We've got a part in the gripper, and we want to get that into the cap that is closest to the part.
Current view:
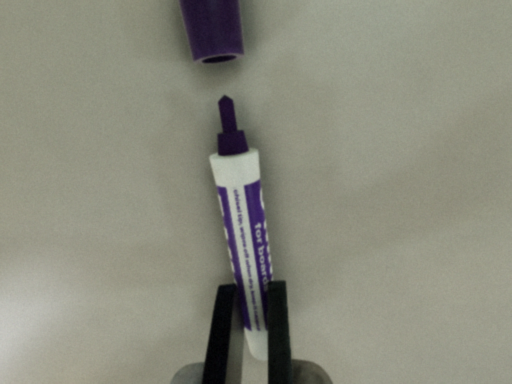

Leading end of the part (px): (224, 94)
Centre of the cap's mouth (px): (219, 59)
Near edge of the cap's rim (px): (218, 56)
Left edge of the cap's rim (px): (201, 61)
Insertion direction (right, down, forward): [-0.14, -0.93, -0.34]
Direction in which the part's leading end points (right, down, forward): [-0.13, -0.94, -0.32]
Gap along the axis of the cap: 10.5 mm
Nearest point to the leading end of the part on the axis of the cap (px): (225, 94)
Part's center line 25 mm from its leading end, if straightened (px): (237, 168)
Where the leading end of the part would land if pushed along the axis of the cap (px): (218, 58)
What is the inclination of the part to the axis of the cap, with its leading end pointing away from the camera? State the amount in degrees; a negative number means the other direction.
1.3
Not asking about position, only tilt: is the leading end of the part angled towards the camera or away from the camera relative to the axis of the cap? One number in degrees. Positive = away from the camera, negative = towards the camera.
1.3
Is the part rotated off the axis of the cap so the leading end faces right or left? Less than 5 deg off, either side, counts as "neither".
neither
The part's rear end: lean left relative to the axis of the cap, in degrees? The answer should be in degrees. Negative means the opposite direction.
0.7
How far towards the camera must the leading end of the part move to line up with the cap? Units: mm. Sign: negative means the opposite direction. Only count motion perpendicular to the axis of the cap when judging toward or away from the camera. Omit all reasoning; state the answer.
-2.4
